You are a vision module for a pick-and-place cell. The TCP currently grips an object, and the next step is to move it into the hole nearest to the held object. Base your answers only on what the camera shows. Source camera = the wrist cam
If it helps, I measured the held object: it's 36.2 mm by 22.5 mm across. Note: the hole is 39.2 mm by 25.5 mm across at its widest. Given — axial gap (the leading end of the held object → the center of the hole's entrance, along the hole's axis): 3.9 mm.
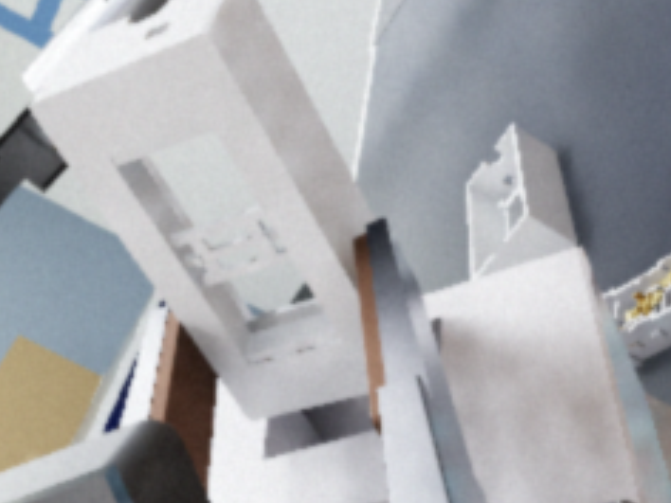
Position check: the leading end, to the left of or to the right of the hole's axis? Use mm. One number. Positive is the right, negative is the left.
0

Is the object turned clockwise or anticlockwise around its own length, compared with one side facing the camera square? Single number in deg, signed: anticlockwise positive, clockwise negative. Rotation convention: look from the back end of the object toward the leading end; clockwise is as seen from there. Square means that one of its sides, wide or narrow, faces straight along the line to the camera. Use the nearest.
-28

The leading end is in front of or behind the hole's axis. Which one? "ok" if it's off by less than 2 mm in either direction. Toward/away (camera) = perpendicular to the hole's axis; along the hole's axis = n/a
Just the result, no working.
behind

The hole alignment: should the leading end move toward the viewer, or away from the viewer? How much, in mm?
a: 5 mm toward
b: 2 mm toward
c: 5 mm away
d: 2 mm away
a

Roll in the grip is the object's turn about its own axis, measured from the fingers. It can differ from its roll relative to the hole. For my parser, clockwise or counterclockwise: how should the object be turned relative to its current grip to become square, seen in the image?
counterclockwise

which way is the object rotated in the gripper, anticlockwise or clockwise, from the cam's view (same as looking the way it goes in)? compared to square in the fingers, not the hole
clockwise
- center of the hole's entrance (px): (351, 387)
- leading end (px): (334, 362)
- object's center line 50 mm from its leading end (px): (213, 168)
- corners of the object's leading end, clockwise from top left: (264, 344), (419, 302), (416, 383), (246, 425)
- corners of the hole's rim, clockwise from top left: (272, 367), (442, 316), (446, 410), (256, 461)
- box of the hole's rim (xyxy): [256, 316, 446, 461]
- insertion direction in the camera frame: [0.45, 0.77, 0.44]
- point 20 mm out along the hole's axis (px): (305, 316)
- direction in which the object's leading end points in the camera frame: [0.44, 0.78, 0.45]
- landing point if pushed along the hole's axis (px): (342, 375)
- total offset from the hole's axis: 5 mm
